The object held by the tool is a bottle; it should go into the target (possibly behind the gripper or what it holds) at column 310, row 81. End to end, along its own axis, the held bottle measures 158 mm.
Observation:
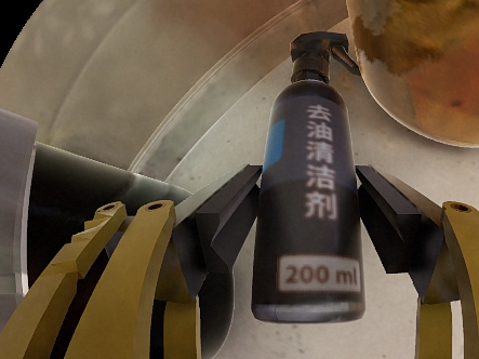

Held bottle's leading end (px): x=309, y=83
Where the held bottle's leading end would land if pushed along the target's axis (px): x=310, y=78
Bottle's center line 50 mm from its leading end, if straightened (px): x=304, y=141
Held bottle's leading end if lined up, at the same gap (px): x=309, y=86
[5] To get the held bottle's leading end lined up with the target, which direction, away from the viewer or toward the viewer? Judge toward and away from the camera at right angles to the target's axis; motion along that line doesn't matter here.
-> Away
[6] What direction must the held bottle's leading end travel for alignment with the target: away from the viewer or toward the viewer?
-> Away
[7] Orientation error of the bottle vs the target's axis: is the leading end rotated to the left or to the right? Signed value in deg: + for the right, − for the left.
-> -3
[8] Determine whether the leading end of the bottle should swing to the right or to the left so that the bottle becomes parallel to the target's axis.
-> Right
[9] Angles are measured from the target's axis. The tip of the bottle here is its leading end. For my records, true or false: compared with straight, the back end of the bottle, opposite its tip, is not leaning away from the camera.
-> True
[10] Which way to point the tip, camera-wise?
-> Toward the camera.
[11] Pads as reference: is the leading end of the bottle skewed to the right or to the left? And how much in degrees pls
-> 0°
